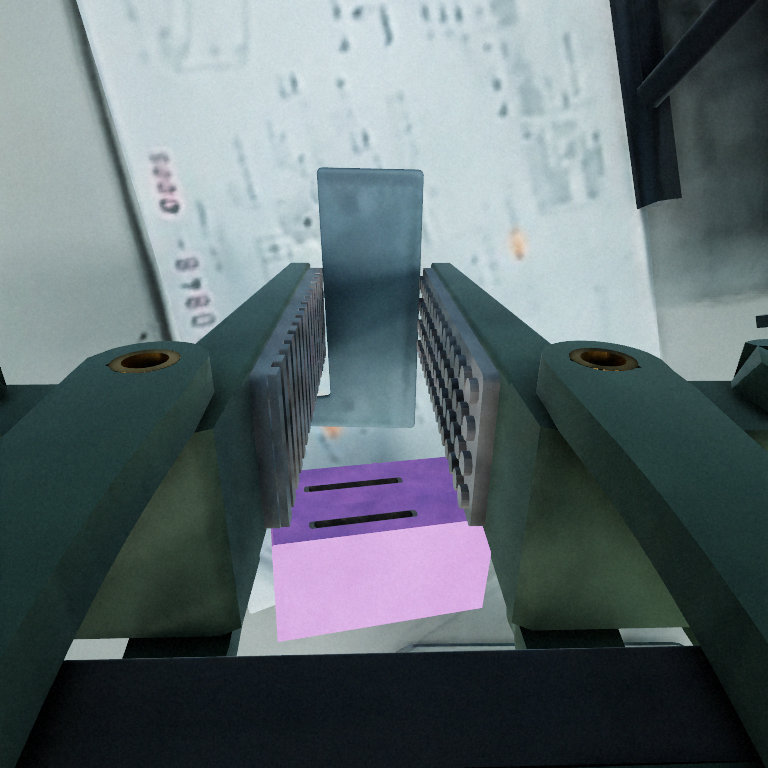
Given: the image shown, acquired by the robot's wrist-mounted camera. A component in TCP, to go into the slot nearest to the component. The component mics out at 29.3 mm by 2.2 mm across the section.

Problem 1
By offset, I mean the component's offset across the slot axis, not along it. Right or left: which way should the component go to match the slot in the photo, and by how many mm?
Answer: Right, 1.6 mm
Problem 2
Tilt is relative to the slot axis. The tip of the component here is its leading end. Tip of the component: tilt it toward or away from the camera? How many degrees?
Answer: Toward, 3°
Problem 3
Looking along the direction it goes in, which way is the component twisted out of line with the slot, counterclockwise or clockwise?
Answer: It's twisted 12° clockwise out of line.
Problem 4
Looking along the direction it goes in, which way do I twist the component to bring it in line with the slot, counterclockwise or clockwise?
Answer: Twist it 12° counterclockwise.
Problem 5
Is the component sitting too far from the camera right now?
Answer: No
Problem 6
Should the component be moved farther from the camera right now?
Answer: Yes
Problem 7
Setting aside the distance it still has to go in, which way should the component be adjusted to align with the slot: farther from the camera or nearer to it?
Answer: Farther
